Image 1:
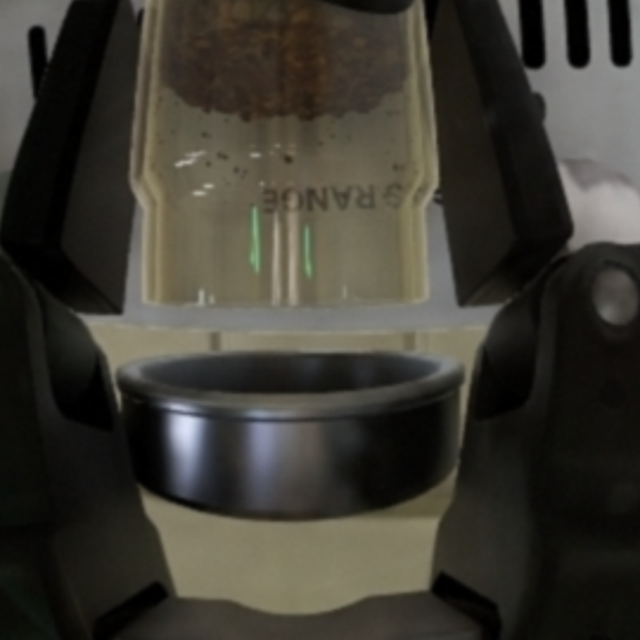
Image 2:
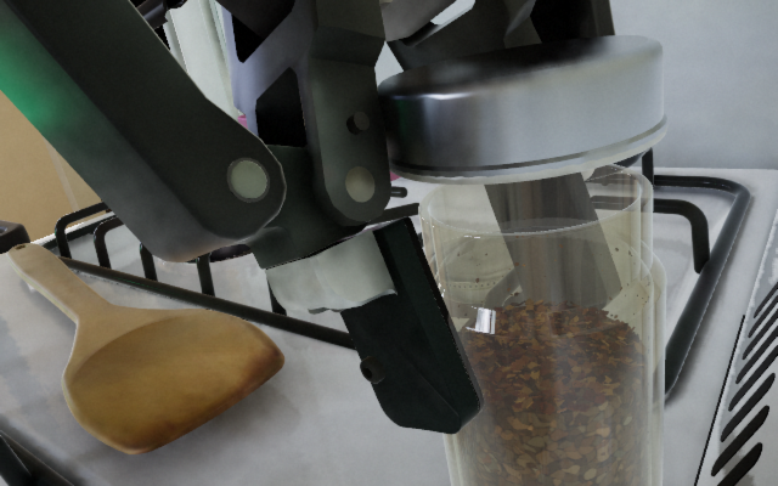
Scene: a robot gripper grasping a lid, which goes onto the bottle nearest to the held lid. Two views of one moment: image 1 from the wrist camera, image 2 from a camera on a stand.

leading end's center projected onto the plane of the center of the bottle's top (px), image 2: [521, 189]
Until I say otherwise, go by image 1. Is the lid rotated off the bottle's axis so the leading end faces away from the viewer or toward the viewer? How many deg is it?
1° away
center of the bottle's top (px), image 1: [285, 303]
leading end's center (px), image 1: [289, 366]
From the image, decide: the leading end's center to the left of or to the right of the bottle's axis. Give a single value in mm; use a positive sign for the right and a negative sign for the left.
0.5
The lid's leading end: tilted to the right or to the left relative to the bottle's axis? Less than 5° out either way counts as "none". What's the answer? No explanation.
none
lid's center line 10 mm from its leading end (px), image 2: [512, 83]
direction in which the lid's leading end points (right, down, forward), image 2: [0.17, 0.92, 0.36]
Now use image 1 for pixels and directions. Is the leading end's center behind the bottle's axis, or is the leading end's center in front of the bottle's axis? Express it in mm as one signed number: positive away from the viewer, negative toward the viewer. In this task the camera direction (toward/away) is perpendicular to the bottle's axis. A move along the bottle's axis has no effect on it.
-2.0
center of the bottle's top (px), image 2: [529, 191]
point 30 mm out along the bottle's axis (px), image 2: [515, 6]
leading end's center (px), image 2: [517, 142]
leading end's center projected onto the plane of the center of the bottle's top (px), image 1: [289, 304]
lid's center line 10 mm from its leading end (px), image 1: [291, 436]
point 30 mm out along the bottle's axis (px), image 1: [288, 507]
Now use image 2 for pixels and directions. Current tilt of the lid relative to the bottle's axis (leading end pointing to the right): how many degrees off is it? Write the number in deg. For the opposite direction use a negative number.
1
